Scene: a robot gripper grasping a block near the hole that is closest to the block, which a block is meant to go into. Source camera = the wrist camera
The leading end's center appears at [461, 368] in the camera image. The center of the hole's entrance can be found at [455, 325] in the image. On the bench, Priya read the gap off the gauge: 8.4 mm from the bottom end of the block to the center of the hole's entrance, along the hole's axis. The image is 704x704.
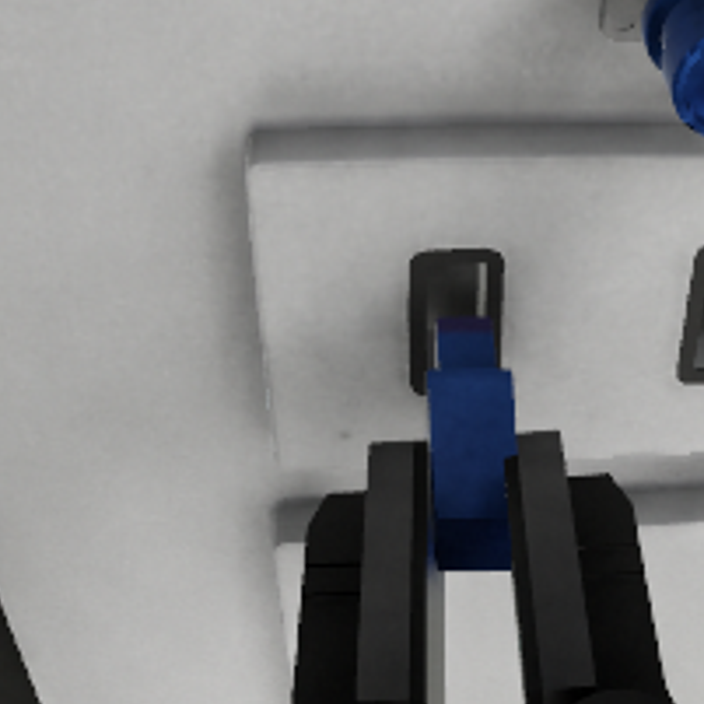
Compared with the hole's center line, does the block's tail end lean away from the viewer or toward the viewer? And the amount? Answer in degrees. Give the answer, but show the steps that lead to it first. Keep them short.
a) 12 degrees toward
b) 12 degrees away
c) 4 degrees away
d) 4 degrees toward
Leading end at [461, 368]
20 mm back along its center line: [471, 496]
If it were straight, that would be at [474, 487]
The difference has a component of 8.9 px away from the viewer
At about 6.06 px/mm, that's 8.9 / 6.06 = 1.5 mm
Its tail end leans asin(1.5 / 20) = 4° that way, so its leading end points toward the viewer
Answer: c
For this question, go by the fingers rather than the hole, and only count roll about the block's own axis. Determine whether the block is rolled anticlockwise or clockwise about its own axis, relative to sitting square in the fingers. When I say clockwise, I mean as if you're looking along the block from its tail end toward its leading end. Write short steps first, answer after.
Across its leading end, its midline runs from [434, 369] to [488, 368]
Square in the fingers, that would run from [434, 371] to [488, 366]
So it's rolled about 6° clockwise
Answer: Clockwise
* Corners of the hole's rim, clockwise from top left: [425, 264], [487, 263], [483, 381], [426, 383]
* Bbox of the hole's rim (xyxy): [425, 263, 487, 383]
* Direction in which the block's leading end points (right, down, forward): [-0.09, -0.72, 0.69]
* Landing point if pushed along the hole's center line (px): [456, 325]
